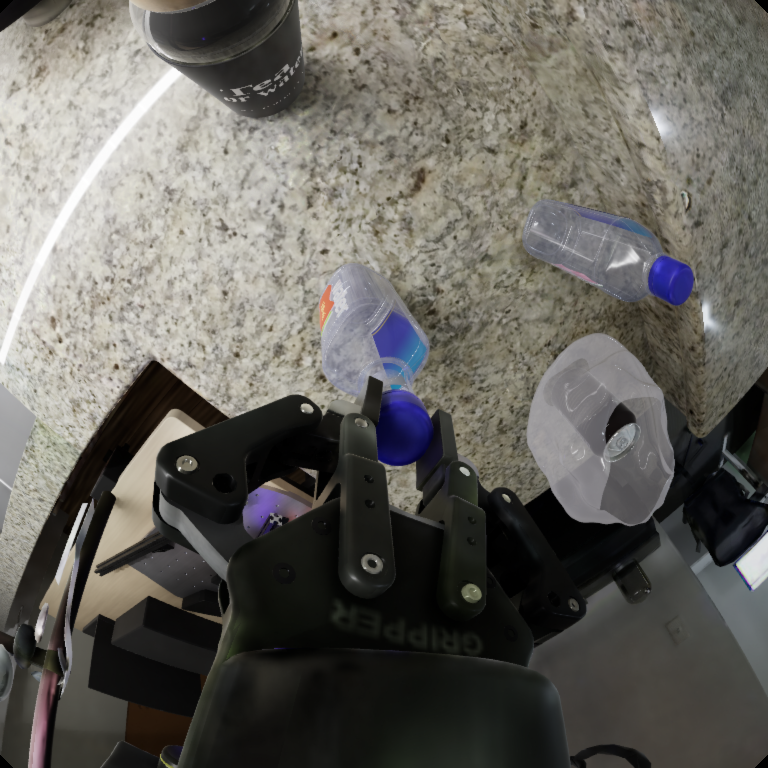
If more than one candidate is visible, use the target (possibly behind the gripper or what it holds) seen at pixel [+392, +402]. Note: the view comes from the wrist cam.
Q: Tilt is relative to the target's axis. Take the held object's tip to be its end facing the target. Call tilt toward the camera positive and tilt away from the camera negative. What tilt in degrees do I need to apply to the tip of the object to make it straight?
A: +19°

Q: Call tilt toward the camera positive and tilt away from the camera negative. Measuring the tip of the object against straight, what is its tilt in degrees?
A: -19°

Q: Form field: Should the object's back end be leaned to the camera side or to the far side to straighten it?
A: The back end should be leaned 19° to the far side.

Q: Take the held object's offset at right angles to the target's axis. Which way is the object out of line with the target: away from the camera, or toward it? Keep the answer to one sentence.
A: It is out of line toward the camera.

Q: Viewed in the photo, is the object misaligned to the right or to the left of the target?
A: Left
